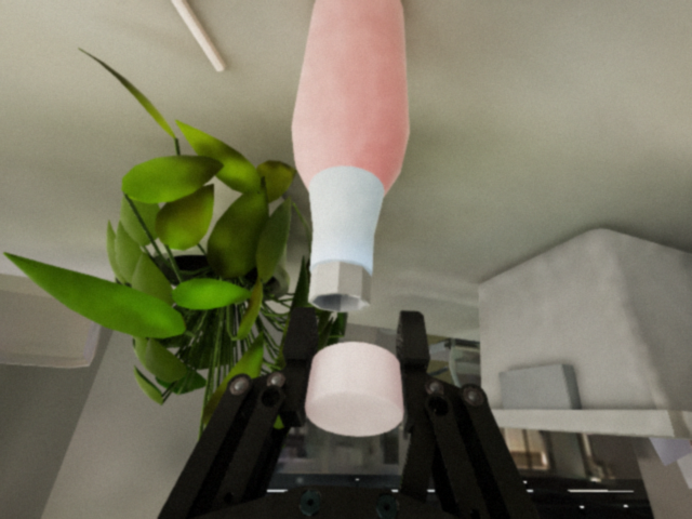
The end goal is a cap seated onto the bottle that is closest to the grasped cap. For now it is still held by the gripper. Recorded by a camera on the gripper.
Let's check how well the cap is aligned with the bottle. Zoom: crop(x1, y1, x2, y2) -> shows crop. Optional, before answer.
crop(230, 250, 480, 500)
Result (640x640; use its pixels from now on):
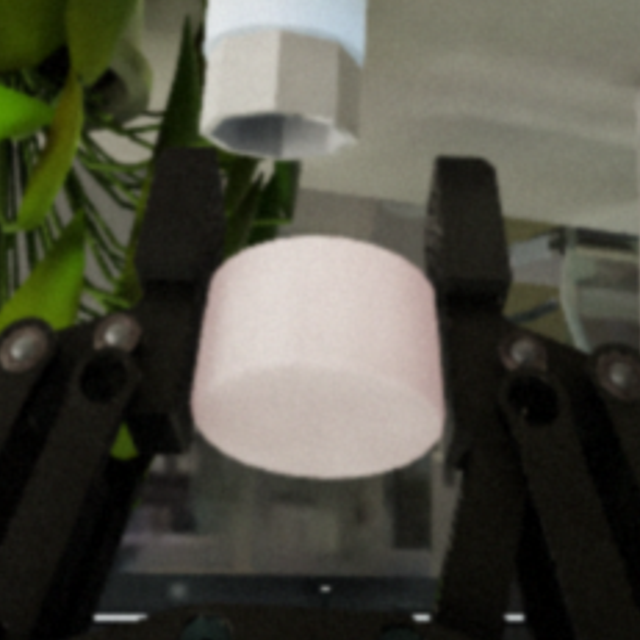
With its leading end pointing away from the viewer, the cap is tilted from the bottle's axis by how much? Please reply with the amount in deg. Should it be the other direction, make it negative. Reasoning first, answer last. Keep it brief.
If it were straight, the cap would be seen about 83° from end-on
It's seen about 59° from end-on
Its back end leans 83 - 59 = 24° toward the viewer, so its leading end points away from the viewer
Answer: 24
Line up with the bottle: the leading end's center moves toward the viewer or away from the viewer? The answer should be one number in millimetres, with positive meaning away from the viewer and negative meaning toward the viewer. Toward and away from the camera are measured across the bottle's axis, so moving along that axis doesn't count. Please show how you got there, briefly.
Leading end at (321, 304), bottle at (278, 137)
Gap along the axis ≈ 25.6 mm
Pushed straight on, it lands at (328, 120)
Its miss has a component of 19.8 px toward the viewer
Scale that way ≈ 2.18 px/mm
Offset = 19.8 / 2.18 = 9.1 mm
Answer: 9.1
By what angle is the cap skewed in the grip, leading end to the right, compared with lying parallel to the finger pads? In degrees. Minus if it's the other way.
0
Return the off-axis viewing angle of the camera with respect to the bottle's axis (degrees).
72 degrees
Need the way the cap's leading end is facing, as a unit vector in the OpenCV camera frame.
[0.06, -0.64, 0.77]
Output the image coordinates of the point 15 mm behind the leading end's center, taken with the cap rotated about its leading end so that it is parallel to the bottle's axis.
(316, 431)
